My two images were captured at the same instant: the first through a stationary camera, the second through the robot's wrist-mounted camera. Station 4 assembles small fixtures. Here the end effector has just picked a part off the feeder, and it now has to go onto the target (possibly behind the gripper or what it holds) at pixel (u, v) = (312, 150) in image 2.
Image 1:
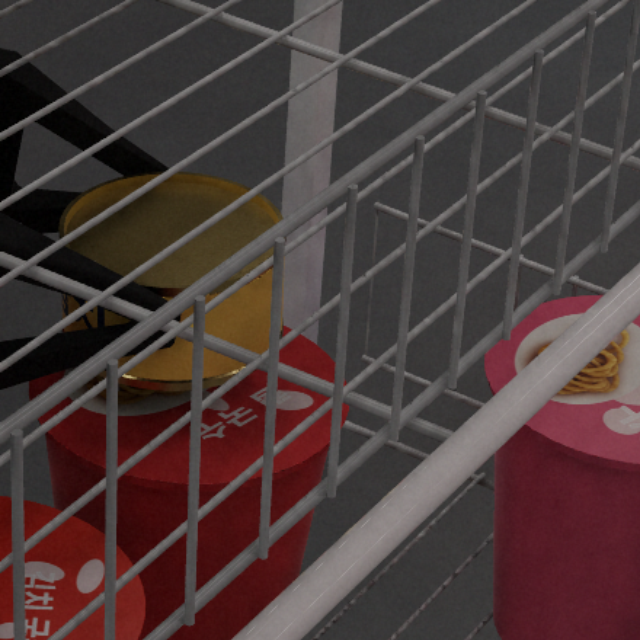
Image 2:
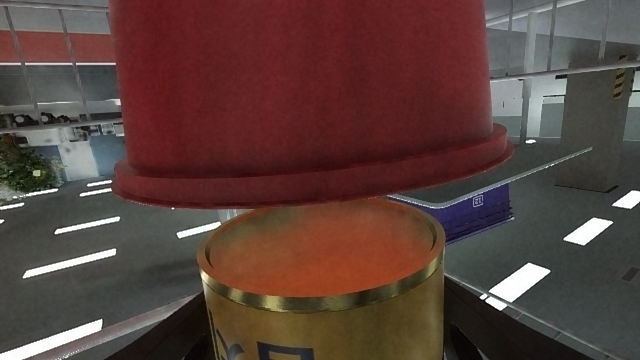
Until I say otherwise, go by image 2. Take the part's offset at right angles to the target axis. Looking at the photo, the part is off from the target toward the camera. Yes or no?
Yes
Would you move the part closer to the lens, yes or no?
No
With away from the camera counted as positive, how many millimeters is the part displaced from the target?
-6.9 mm
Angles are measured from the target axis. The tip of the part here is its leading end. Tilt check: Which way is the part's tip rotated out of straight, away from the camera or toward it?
The tip is rotated 2° away from the camera.
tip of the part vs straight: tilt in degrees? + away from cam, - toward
+2°
